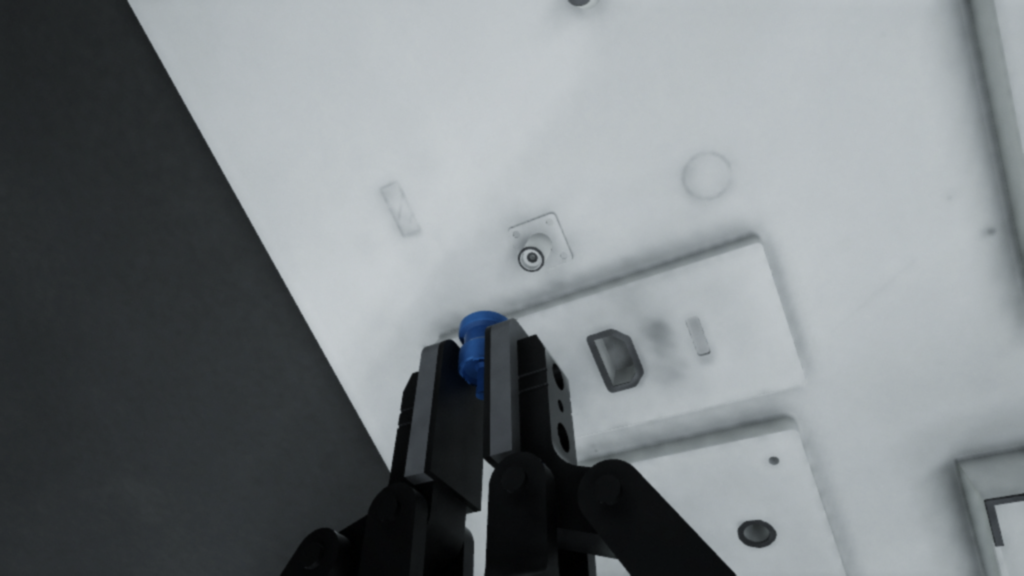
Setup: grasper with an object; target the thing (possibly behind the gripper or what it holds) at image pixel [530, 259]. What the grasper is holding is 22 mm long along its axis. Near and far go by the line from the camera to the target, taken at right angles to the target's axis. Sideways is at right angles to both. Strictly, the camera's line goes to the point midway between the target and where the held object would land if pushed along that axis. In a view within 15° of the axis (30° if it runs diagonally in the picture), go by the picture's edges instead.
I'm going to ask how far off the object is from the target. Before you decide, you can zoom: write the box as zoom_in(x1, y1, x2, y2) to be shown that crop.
zoom_in(360, 220, 590, 450)
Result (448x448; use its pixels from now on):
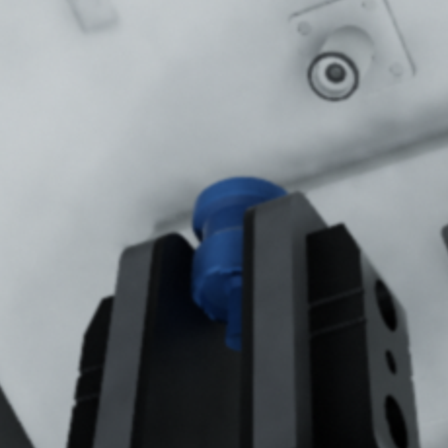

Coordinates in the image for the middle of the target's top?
[332, 77]

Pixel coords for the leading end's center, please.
[245, 209]

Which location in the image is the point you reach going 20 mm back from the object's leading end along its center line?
[239, 329]

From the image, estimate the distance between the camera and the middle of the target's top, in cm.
19.1 cm

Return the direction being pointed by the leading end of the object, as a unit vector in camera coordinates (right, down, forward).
[0.01, -0.70, 0.71]

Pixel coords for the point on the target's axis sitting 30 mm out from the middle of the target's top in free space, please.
[289, 148]

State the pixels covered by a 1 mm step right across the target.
6.2

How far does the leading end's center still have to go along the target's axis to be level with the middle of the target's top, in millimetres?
35 mm

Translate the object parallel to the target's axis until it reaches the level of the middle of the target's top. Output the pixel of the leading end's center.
[301, 120]

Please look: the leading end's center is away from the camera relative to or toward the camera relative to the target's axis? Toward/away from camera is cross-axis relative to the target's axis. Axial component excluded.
away

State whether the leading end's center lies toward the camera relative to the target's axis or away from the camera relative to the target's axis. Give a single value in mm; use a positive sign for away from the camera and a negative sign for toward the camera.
9

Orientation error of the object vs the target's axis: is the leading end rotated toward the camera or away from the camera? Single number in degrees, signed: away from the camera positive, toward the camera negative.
-14.9

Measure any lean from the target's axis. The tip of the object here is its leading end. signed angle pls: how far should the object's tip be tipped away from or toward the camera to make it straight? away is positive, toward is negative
+14.9°

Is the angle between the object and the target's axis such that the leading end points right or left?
left

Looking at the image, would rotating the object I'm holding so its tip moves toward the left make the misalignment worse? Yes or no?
Yes

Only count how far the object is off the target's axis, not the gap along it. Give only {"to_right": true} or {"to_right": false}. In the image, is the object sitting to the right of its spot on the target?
{"to_right": false}

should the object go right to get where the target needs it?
yes
